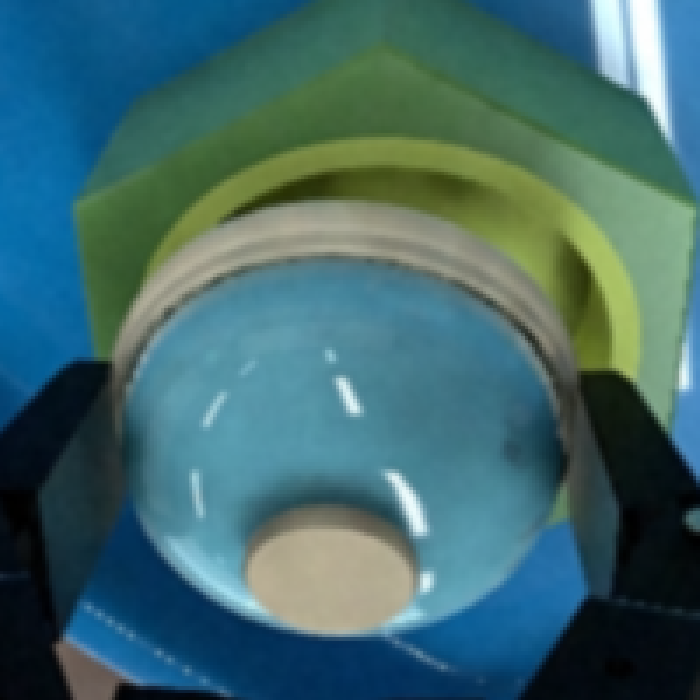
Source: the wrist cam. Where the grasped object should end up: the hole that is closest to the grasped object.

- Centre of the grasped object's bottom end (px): [346, 393]
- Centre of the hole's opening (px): [386, 363]
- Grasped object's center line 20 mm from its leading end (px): [338, 482]
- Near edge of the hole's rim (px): [399, 166]
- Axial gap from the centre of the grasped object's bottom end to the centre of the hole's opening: 14.1 mm
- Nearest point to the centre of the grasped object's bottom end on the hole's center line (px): [385, 418]
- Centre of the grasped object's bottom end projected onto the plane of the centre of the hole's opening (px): [351, 339]
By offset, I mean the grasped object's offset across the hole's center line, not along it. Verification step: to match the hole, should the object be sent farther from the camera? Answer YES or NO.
YES
